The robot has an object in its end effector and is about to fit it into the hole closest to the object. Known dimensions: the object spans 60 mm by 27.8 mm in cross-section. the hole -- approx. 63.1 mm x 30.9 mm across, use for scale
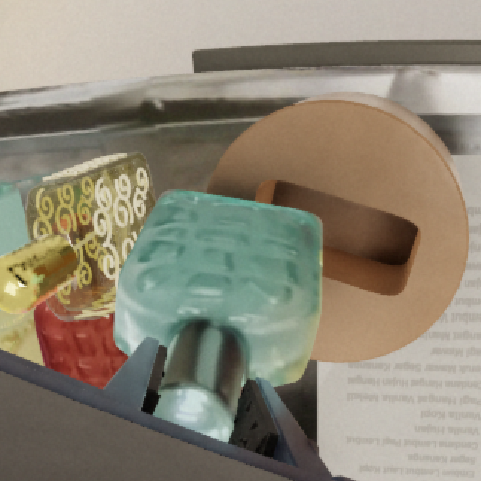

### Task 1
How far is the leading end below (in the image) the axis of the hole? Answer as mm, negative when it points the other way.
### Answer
-1.4
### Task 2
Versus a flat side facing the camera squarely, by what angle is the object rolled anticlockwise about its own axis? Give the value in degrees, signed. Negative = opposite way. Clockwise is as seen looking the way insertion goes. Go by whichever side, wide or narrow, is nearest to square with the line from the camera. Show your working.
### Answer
Across its leading end, its midline runs from (158, 218) to (317, 246)
Square to the camera, that would run from (159, 212) to (316, 252)
So it's rolled about 5° anticlockwise
=> 5
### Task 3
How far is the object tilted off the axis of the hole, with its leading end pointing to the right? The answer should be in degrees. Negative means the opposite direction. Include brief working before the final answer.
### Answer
Leading end at (237, 232)
50 mm back along its center line: (219, 302)
If it were straight, that would be at (193, 273)
The difference has a component of 25.2 px to the right
At about 3.18 px/mm, that's 25.2 / 3.18 = 7.9 mm
Its back end leans asin(7.9 / 50) = 9° that way, so its leading end points to the left
=> -9
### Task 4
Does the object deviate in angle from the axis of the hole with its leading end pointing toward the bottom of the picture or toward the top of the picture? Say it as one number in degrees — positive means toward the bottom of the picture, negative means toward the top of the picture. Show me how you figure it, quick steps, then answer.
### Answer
Leading end at (237, 232)
50 mm back along its center line: (219, 302)
If it were straight, that would be at (193, 273)
The difference has a component of 27.2 px toward the bottom of the picture
At about 3.12 px/mm, that's 27.2 / 3.12 = 8.7 mm
Its back end leans asin(8.7 / 50) = 10° that way, so its leading end points toward the top of the picture
=> -10
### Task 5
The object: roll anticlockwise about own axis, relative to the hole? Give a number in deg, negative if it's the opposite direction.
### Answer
4
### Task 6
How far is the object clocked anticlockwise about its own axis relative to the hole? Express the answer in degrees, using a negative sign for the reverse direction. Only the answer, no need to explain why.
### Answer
4
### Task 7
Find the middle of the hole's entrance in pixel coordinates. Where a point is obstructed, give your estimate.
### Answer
(331, 237)
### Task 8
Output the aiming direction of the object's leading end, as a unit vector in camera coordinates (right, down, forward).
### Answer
[0.17, -0.49, 0.86]
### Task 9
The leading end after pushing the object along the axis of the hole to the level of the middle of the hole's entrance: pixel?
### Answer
(244, 225)
